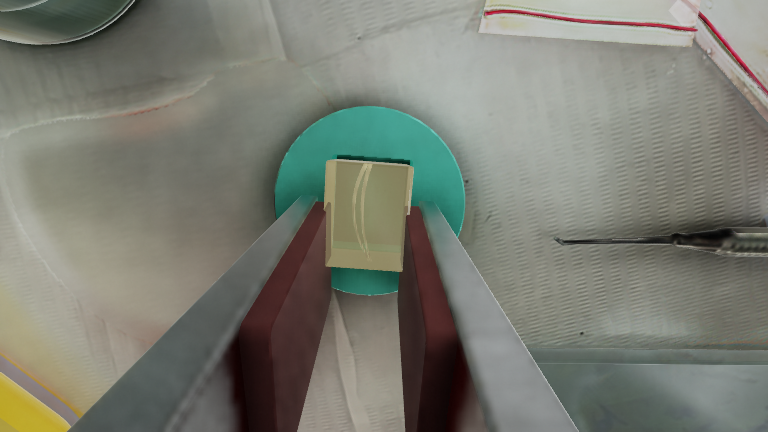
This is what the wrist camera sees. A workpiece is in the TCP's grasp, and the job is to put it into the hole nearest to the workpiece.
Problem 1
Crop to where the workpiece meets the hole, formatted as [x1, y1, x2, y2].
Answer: [290, 130, 450, 290]
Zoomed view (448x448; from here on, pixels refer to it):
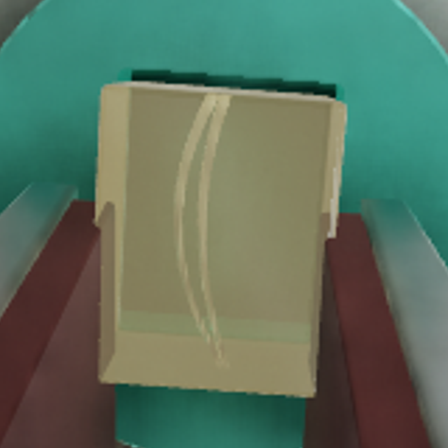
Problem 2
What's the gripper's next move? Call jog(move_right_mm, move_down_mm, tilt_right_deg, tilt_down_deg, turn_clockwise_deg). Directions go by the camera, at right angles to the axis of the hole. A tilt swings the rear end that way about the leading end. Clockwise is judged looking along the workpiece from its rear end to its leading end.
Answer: jog(-0.1, 0.2, 0, 1, 0)
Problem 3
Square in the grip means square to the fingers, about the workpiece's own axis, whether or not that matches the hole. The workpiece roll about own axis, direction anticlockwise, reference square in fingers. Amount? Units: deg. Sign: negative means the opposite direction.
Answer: -2
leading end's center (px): [222, 215]
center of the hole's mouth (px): [222, 213]
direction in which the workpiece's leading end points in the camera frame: [0.00, -0.17, 0.98]
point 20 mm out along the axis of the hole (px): [209, 263]
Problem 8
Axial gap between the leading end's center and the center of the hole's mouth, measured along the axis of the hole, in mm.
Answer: Can't tell exactly from nearly end-on: about 0 to 6 mm. A look from the side would help.
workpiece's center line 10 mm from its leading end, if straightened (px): [216, 238]
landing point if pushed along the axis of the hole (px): [223, 210]
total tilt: 1°
